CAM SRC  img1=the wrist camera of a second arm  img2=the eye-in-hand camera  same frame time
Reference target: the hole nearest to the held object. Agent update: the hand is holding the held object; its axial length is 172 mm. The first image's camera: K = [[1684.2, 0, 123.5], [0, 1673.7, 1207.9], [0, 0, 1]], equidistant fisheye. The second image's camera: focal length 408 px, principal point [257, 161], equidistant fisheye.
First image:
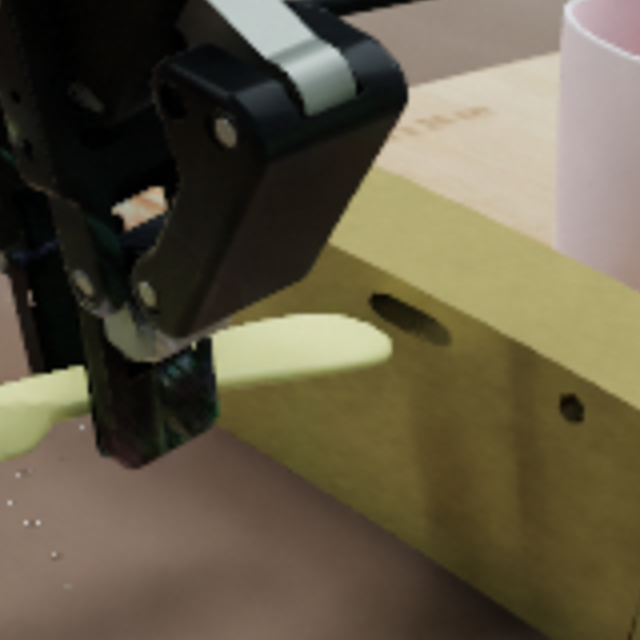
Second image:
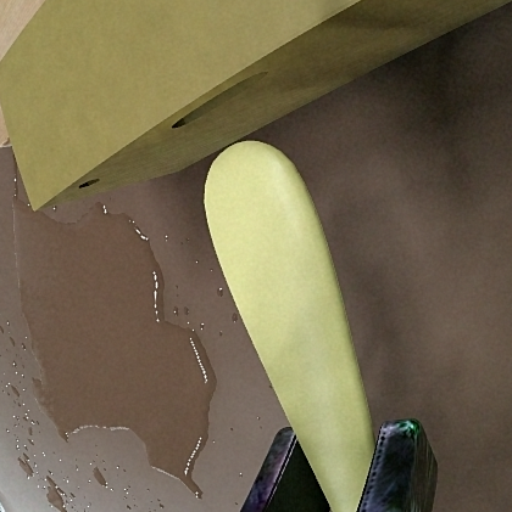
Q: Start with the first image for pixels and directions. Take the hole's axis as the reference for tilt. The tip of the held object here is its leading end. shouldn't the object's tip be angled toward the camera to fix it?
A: yes
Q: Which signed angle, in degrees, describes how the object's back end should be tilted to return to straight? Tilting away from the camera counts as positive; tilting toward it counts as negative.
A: +6°
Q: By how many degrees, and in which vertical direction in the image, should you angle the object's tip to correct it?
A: 8° up
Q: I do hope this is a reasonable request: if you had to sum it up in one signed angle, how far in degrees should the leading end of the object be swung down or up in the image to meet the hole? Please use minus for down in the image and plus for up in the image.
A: +8°
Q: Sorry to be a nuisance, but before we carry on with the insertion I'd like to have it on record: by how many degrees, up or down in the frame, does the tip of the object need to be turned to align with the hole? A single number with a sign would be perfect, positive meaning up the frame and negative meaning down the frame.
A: +8°
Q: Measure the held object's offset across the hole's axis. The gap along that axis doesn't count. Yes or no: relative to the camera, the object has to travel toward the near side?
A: Yes
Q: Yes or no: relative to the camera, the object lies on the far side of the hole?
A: Yes
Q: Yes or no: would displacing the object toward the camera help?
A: Yes
